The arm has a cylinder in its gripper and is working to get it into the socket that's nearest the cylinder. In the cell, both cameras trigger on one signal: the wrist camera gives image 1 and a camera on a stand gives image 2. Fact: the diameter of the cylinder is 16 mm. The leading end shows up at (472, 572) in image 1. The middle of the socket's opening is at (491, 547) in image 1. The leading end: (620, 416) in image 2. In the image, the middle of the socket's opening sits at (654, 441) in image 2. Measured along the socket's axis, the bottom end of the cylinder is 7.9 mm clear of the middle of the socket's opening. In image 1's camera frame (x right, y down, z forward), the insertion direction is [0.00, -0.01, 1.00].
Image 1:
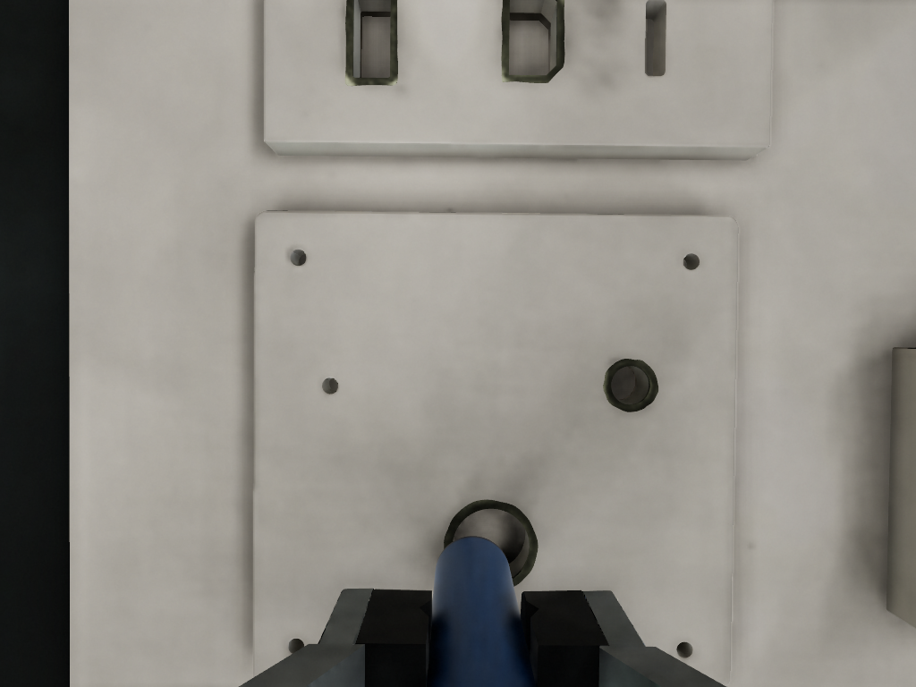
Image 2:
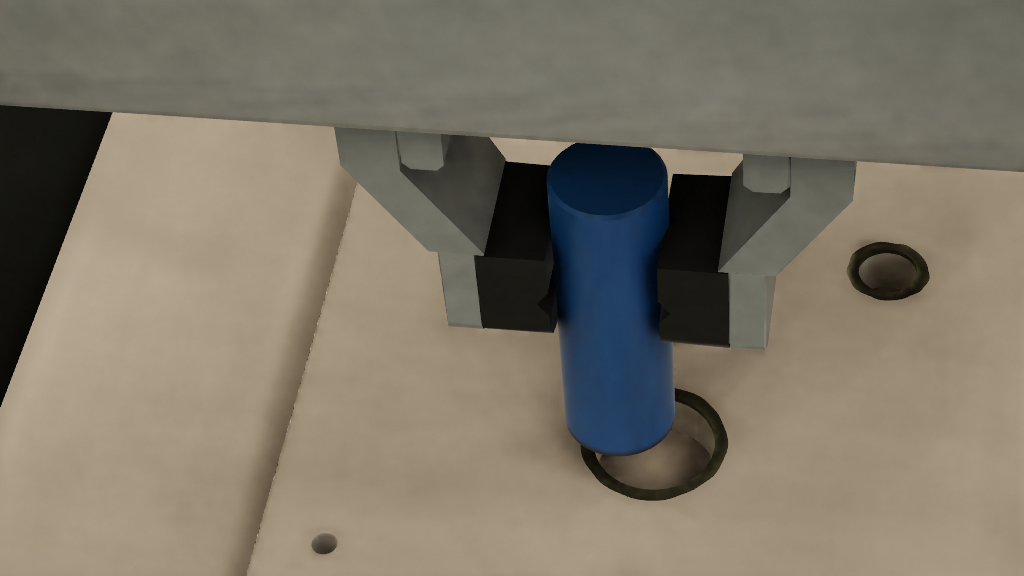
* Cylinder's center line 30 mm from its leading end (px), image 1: (478, 661)
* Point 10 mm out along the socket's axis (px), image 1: (494, 567)
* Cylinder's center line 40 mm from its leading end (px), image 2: (609, 222)
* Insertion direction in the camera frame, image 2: [0.07, 0.68, 0.73]
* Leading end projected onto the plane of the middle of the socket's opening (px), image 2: (622, 450)
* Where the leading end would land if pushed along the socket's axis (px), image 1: (471, 555)

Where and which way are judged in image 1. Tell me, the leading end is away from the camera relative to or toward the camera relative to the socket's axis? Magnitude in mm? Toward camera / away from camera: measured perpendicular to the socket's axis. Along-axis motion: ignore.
Away, 1.5 mm

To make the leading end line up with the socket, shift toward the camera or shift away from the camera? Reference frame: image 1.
Toward

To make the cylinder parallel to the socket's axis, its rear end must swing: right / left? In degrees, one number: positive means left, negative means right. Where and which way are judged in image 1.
0

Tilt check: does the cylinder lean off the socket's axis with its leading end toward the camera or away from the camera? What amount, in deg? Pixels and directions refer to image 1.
Away, 1 degree
